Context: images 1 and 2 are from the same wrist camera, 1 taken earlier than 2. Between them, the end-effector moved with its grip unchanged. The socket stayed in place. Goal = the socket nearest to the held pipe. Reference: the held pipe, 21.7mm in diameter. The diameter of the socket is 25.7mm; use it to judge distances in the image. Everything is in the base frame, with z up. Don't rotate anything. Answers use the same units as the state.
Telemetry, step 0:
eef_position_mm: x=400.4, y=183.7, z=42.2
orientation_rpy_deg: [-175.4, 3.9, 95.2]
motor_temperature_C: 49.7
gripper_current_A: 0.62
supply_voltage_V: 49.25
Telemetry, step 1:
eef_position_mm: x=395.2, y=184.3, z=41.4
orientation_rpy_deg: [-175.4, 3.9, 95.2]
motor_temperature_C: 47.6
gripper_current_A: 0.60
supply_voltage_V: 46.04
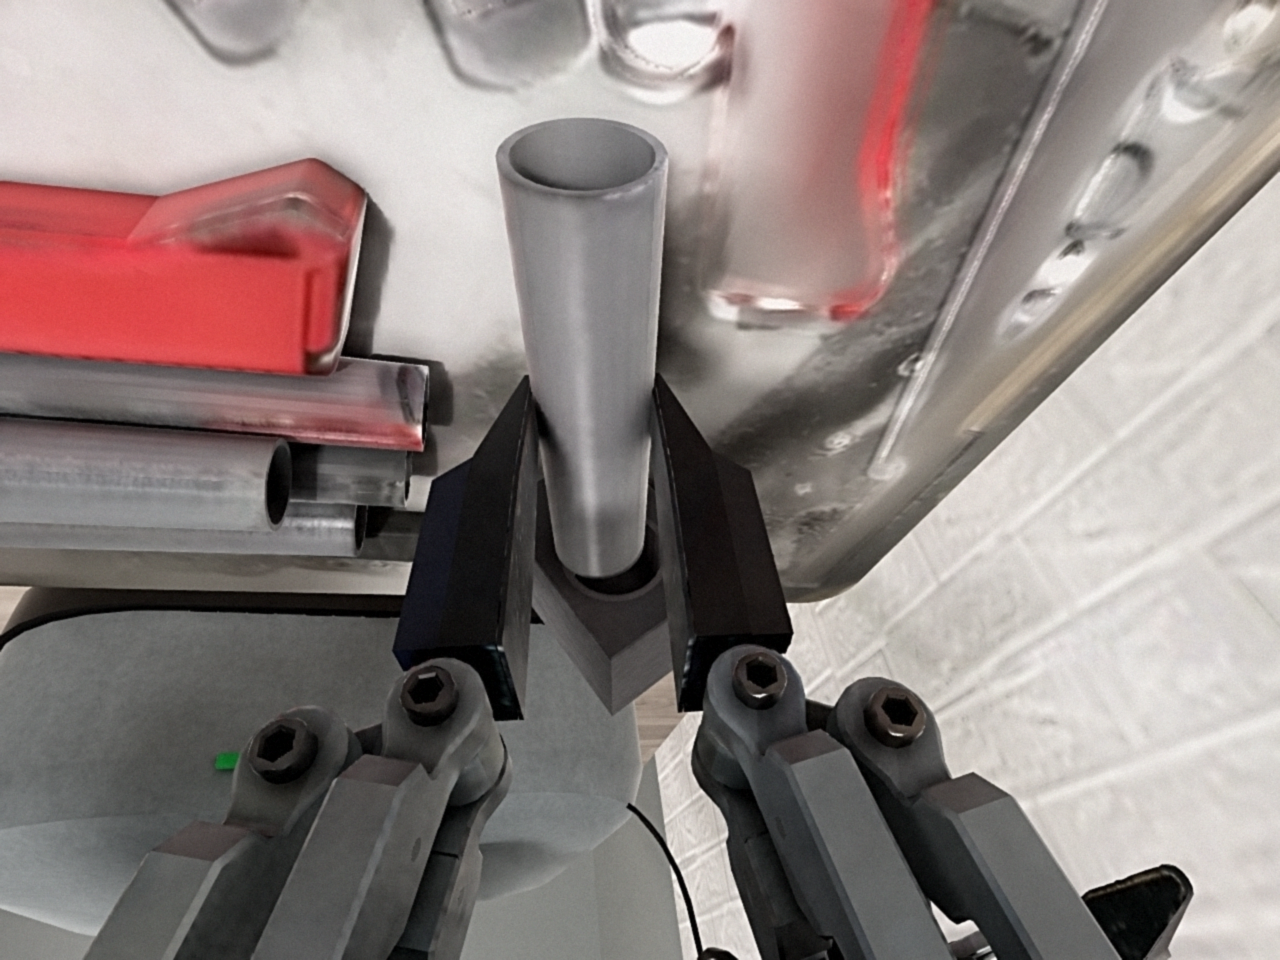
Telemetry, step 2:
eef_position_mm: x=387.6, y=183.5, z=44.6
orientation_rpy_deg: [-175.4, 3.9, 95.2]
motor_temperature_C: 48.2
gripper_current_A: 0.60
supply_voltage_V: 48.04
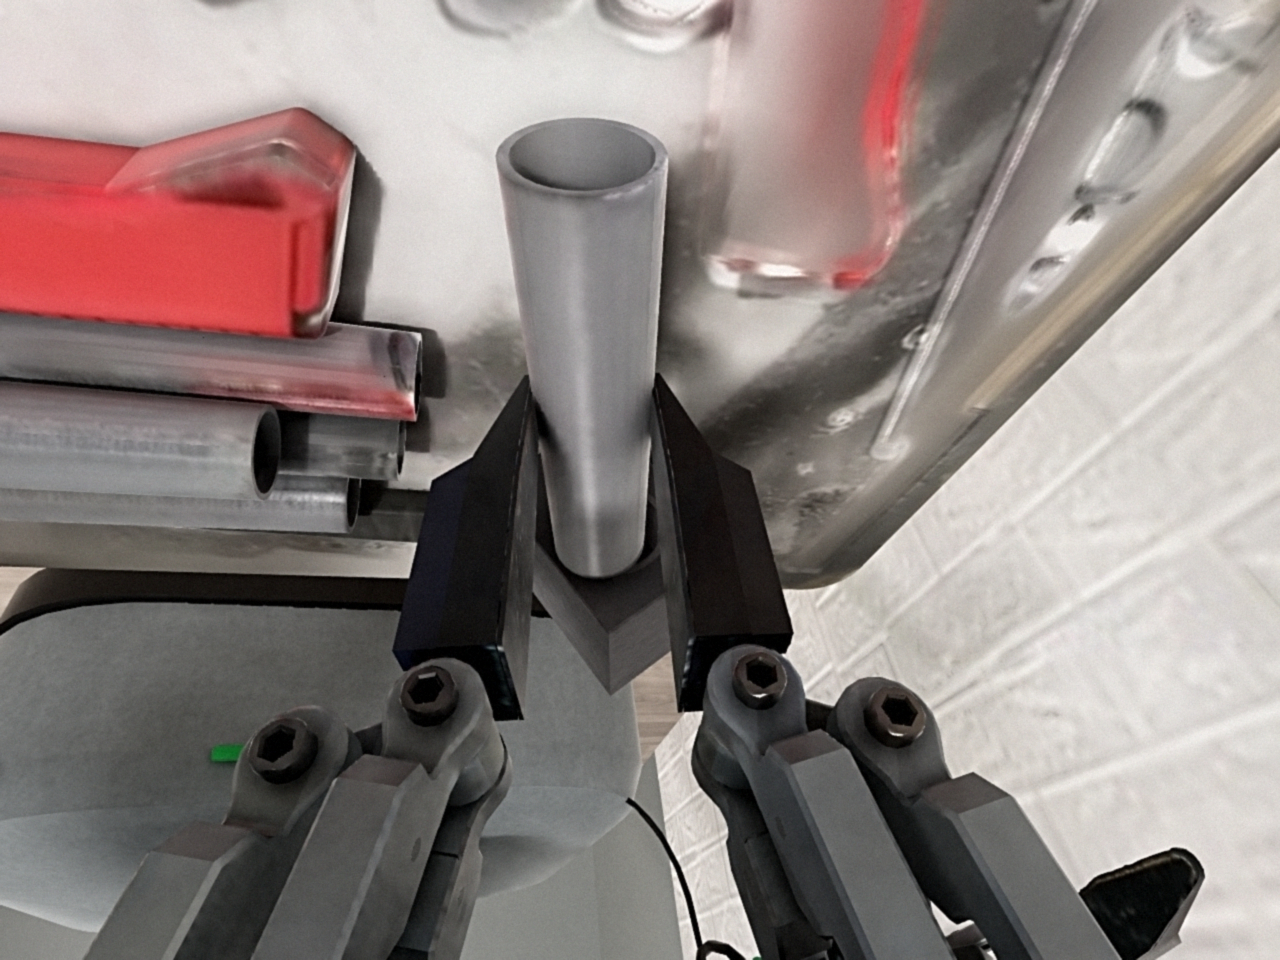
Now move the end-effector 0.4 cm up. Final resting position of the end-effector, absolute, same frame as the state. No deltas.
x=387.6, y=183.5, z=48.6
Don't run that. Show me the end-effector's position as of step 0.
x=400.4, y=183.7, z=42.2
